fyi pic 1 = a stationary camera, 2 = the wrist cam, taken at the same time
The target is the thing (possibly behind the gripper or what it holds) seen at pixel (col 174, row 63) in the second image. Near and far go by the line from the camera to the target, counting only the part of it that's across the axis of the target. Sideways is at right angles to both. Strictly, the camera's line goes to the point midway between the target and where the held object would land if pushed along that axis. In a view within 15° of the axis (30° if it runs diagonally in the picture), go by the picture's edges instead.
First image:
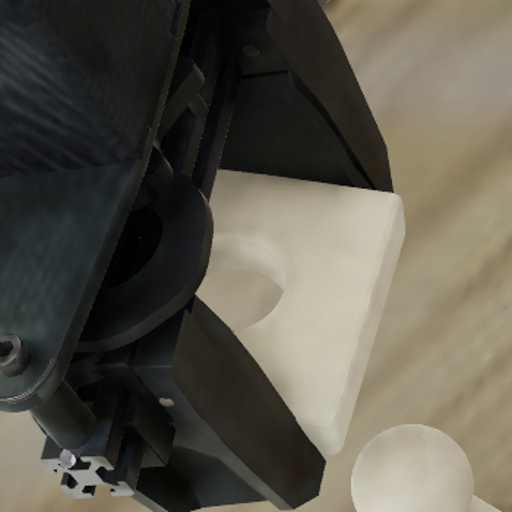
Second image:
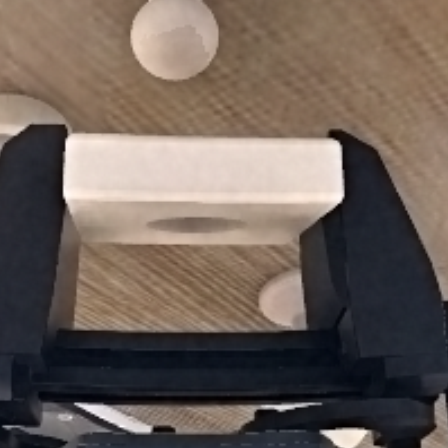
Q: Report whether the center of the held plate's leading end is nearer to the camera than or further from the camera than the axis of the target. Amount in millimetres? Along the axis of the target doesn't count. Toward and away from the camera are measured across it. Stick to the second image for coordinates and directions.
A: 4.8 mm nearer
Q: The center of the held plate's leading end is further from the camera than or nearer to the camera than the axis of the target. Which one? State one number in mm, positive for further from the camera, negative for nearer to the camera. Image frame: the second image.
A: -4.8
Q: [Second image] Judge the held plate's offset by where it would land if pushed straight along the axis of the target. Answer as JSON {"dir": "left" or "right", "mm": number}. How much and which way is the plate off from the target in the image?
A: {"dir": "right", "mm": 3.8}
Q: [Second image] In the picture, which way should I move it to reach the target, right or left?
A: left
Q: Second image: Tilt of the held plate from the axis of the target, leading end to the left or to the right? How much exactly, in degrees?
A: 0.8 degrees right
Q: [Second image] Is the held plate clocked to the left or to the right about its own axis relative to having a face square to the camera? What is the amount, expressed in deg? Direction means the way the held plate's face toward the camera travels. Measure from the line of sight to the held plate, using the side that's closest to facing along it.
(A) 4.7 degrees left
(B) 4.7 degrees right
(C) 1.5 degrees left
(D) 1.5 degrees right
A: B
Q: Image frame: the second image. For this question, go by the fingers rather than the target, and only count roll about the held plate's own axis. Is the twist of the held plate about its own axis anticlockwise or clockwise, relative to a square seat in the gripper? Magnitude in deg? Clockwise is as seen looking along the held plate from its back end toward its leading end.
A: 2.7 degrees clockwise
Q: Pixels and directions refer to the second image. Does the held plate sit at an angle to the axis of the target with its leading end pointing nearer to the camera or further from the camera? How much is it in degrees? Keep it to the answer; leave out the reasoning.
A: 29.2 degrees nearer
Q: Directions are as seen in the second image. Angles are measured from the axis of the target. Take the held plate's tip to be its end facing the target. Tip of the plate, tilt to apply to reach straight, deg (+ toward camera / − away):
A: -29.2°
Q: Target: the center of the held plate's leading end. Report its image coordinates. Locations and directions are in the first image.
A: (232, 320)
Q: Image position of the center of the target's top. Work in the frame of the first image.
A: (380, 455)
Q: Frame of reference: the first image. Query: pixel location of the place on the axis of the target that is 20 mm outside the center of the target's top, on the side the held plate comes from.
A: (312, 390)
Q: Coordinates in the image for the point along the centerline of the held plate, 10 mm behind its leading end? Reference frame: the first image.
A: (225, 284)
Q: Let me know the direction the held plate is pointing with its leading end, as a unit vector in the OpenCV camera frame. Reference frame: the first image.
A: [0.08, 0.55, 0.83]
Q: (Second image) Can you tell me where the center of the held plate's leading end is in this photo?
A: (194, 170)
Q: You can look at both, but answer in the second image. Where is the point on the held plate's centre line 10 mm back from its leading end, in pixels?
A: (194, 224)
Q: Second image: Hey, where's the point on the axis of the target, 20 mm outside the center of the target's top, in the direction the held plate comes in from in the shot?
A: (174, 126)
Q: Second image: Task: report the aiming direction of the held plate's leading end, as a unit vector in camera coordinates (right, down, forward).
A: [0.01, -0.91, 0.40]
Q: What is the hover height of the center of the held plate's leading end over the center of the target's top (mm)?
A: 36.3
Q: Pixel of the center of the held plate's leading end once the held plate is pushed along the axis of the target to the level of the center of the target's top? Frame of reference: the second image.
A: (191, 45)
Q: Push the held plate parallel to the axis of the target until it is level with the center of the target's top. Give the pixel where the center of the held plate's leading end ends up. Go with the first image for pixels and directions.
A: (359, 440)
